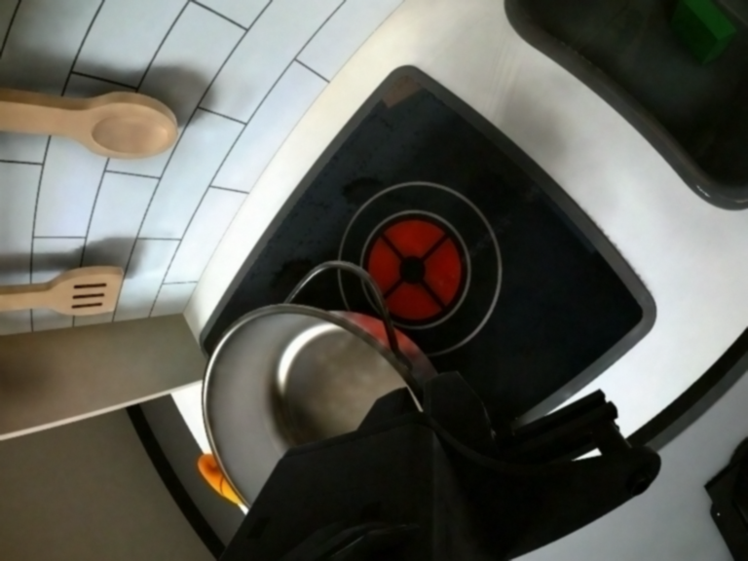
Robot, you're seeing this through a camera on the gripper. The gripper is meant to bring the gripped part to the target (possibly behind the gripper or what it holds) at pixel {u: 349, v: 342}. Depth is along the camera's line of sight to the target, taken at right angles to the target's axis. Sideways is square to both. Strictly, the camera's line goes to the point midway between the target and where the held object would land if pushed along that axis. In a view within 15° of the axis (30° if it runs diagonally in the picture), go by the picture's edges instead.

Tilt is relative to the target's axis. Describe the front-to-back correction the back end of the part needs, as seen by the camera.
Leaning away from the camera
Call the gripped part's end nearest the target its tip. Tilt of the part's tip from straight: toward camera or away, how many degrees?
Away, 7°
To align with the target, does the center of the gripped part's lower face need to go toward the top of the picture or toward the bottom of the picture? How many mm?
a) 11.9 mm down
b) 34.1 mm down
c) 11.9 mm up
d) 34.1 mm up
d
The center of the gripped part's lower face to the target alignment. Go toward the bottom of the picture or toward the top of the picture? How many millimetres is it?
34.1 mm up
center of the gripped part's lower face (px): [353, 410]
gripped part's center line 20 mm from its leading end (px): [335, 423]
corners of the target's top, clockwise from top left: [404, 72], [647, 314], [317, 517], [201, 343]
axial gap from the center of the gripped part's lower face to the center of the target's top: 18.3 mm
